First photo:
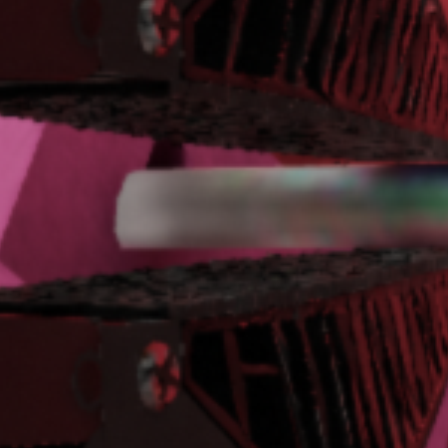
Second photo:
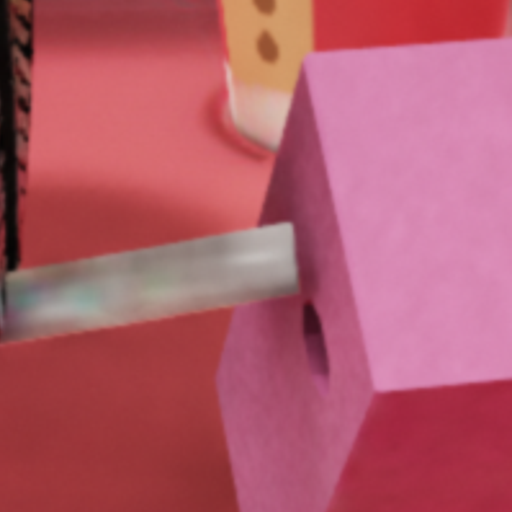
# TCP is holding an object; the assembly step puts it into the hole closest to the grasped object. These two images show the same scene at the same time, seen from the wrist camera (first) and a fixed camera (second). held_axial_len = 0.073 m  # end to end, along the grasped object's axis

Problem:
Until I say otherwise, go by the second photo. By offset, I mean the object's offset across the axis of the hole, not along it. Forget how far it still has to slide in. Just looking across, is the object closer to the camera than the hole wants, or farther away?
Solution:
closer
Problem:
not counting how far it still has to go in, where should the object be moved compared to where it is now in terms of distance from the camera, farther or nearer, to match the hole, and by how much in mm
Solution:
farther, 1.2 mm
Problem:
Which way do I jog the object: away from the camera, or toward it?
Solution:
away
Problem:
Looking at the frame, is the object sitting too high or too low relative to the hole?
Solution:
Too high
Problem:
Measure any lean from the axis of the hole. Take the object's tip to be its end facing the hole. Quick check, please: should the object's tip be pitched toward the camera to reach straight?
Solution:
No
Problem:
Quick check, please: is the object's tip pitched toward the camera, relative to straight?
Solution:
Yes
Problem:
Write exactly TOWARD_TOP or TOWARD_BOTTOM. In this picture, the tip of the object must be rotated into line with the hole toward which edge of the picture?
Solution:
TOWARD_BOTTOM
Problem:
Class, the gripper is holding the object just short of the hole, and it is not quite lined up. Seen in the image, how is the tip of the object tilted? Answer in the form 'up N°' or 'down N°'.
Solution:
up 3°
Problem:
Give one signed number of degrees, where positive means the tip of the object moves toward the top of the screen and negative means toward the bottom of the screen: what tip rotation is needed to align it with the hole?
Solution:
-3
